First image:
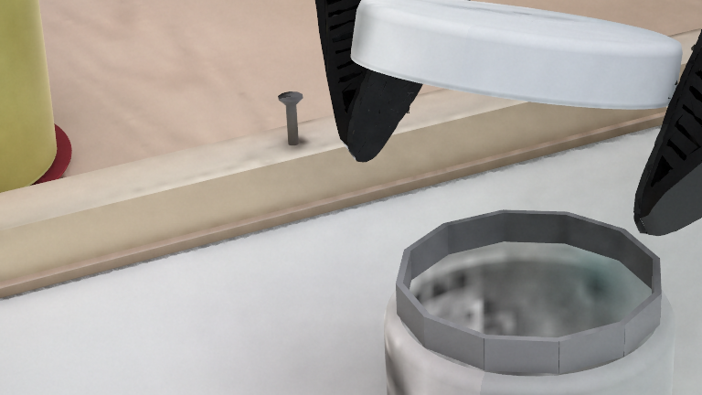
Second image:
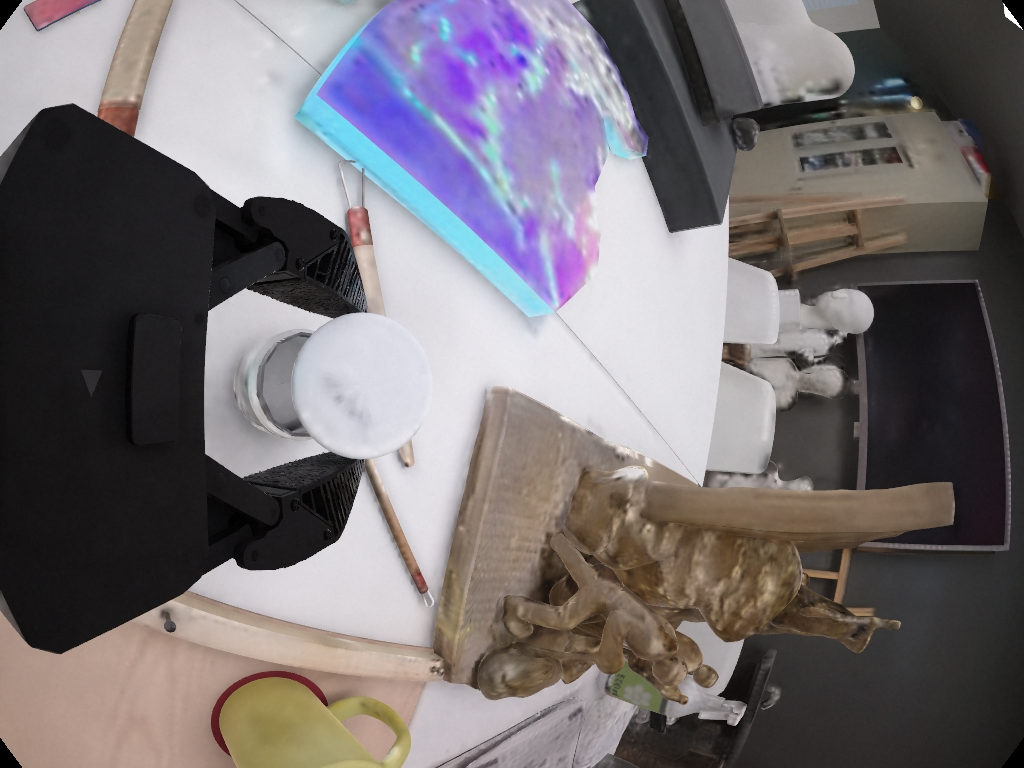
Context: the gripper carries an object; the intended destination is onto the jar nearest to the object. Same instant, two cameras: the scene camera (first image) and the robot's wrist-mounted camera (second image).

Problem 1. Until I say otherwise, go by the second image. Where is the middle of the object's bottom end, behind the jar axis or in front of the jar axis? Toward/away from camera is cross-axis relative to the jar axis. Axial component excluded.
behind
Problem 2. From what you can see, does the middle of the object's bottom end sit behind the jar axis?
yes
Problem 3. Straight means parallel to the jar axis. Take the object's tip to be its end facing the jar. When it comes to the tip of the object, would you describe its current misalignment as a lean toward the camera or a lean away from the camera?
Away
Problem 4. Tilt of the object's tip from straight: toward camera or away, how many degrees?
Away, 18°
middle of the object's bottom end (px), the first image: [511, 77]
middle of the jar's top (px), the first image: [528, 270]
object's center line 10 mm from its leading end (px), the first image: [519, 23]
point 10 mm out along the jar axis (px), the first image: [529, 226]
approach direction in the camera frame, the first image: [0.04, 0.89, 0.45]
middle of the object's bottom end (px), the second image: [360, 385]
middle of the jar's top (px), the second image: [309, 384]
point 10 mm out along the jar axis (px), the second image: [316, 384]
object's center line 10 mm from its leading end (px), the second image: [365, 386]
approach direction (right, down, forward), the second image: [-0.75, 0.00, 0.66]
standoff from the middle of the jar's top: 43.8 mm
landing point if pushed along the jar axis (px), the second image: [320, 385]
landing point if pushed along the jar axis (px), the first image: [510, 284]
